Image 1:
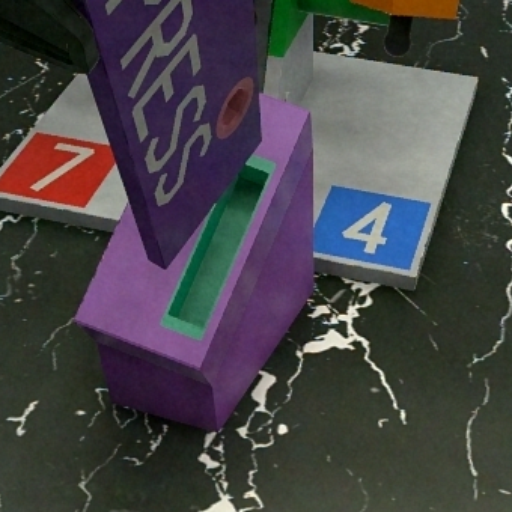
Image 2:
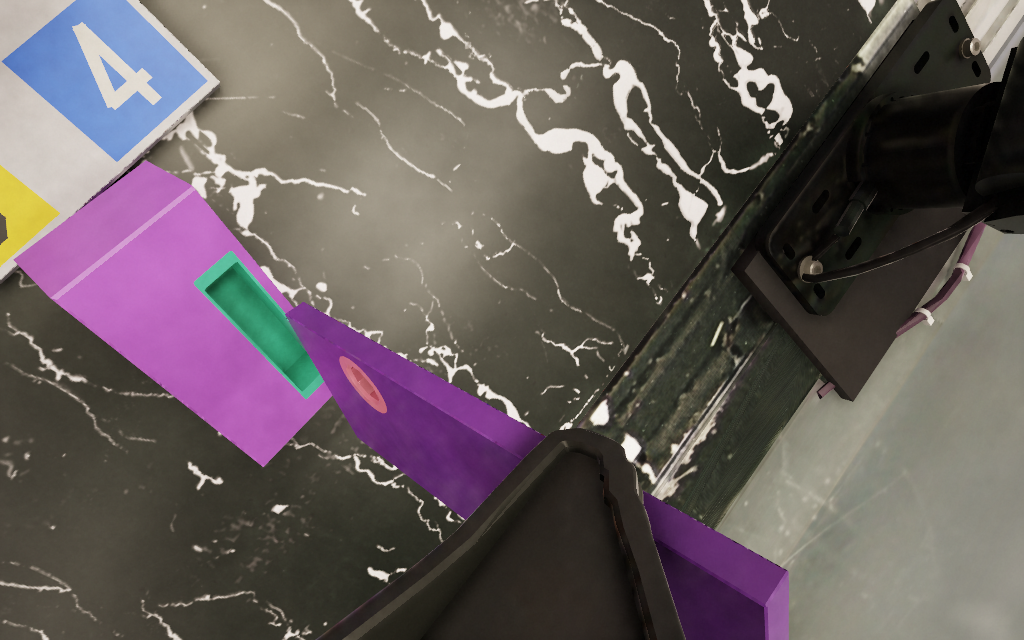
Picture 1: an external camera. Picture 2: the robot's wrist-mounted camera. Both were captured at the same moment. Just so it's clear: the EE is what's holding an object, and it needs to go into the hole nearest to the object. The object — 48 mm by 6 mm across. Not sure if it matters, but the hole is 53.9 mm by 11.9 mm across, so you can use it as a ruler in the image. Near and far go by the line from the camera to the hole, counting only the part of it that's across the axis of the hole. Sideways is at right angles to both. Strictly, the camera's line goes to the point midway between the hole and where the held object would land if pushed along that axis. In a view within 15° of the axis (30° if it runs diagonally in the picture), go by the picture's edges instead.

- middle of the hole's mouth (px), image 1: (219, 242)
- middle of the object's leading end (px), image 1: (206, 199)
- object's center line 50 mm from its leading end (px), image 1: (187, 93)
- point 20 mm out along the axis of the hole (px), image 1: (210, 221)
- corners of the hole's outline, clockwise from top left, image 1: (234, 160), (269, 173), (203, 328), (167, 314)
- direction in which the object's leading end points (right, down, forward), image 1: [-0.05, 0.33, 0.94]
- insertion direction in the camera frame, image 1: [0.00, 0.19, 0.98]
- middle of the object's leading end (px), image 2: (332, 374)
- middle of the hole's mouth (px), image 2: (272, 332)
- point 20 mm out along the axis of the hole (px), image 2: (308, 358)
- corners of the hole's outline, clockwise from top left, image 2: (203, 289), (236, 261), (327, 366), (302, 392)
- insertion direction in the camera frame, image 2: [-0.74, -0.37, 0.56]
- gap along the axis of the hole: 34 mm
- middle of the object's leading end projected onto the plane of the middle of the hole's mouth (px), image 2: (269, 329)
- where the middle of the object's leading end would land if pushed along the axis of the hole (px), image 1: (221, 237)
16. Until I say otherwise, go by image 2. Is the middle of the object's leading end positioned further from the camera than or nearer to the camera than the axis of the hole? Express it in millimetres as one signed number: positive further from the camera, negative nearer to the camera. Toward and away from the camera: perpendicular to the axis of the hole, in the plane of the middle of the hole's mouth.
-2
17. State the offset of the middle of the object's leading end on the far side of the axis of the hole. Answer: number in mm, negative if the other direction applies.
-2
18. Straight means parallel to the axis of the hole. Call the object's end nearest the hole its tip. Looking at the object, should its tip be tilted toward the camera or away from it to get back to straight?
toward
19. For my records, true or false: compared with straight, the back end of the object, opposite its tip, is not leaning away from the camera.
True
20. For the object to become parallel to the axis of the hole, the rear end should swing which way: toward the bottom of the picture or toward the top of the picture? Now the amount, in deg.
down, 1°
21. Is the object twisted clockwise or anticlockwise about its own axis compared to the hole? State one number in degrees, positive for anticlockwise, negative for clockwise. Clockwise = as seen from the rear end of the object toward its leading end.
-10
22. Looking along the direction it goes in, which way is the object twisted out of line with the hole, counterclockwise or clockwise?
It's twisted 10° clockwise out of line.
